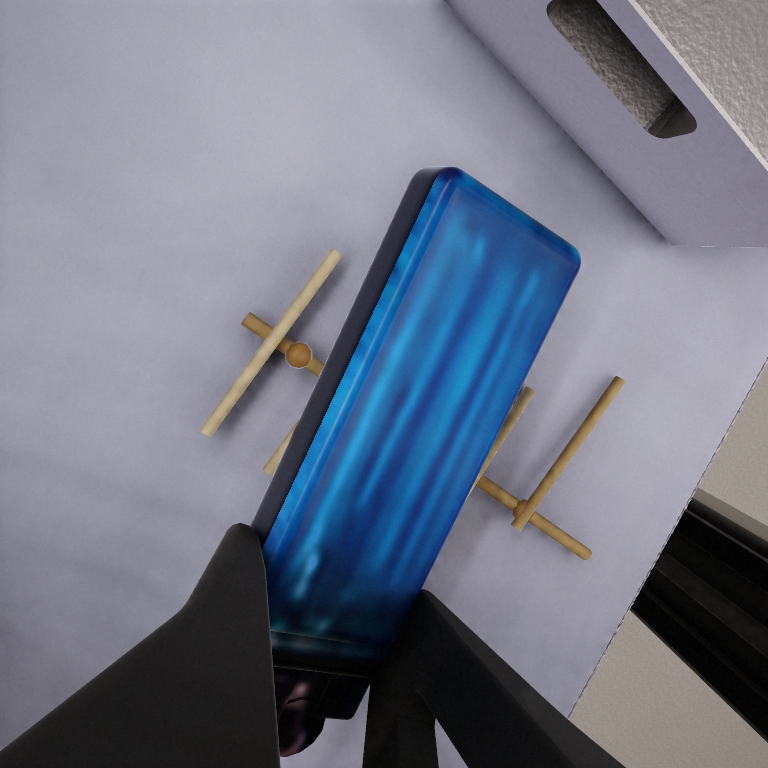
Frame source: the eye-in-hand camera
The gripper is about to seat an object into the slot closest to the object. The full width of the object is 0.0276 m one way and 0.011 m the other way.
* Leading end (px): [506, 207]
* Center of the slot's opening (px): [621, 68]
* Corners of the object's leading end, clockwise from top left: [415, 159], [455, 158], [593, 253], [547, 246]
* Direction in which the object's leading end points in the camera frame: [0.43, -0.90, -0.08]
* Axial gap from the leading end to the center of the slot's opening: 29.5 mm
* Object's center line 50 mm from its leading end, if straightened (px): [284, 483]
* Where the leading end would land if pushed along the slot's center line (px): [642, 39]
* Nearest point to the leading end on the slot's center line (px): [497, 222]
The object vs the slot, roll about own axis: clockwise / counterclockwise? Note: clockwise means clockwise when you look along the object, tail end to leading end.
Clockwise
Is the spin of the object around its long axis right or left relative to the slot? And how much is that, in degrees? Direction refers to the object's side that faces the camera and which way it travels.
Right, 14 deg
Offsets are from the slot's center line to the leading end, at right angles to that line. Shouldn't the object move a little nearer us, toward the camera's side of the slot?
No
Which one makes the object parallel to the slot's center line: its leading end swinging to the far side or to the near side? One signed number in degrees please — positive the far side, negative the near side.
2
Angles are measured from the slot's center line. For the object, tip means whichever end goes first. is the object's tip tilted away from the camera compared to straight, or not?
no
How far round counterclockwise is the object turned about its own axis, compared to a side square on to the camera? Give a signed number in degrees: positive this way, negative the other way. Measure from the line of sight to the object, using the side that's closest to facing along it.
-34
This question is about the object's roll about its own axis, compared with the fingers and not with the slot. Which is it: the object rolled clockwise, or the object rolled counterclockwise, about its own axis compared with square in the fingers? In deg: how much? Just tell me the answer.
Clockwise, 15 deg
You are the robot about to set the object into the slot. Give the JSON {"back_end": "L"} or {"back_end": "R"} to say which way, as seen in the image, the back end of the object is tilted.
{"back_end": "R"}
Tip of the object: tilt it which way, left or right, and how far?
14° to the right
